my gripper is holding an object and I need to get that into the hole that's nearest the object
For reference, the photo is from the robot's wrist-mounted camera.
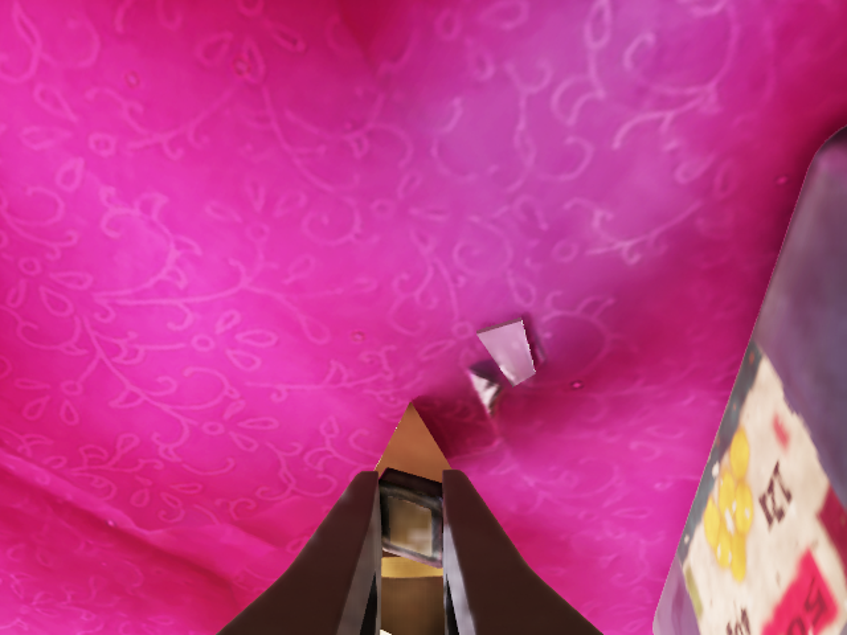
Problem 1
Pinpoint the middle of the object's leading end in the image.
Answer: (415, 553)
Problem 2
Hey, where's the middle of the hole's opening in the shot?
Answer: (416, 566)
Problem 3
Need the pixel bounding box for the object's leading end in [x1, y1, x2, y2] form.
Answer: [380, 537, 450, 571]
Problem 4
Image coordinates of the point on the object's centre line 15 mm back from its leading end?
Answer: (413, 485)
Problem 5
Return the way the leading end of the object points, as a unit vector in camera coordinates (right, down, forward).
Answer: [0.01, 0.84, 0.55]
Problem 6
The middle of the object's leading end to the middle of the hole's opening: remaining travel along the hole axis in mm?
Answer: 2.2 mm
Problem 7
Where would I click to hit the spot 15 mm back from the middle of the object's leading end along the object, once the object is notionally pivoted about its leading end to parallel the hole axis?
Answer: (414, 487)
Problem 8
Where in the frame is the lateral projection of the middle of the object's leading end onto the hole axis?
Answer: (416, 557)
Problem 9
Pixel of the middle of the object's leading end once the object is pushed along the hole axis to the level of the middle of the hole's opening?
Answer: (415, 562)
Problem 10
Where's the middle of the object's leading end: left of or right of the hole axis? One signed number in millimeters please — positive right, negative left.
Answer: -0.2
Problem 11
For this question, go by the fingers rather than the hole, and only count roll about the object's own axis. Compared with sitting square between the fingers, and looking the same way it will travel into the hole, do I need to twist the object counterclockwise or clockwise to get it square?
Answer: counterclockwise
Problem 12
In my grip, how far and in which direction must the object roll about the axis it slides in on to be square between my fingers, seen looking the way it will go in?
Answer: 23° counterclockwise
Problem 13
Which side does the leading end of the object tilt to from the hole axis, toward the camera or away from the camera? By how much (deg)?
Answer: toward, 1°
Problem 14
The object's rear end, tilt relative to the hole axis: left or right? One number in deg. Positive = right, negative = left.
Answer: 0
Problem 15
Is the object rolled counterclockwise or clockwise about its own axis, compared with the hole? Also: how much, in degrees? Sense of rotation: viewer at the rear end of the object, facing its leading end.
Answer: clockwise, 25°
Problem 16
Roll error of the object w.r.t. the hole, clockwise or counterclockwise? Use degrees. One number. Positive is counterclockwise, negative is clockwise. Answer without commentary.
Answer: -25
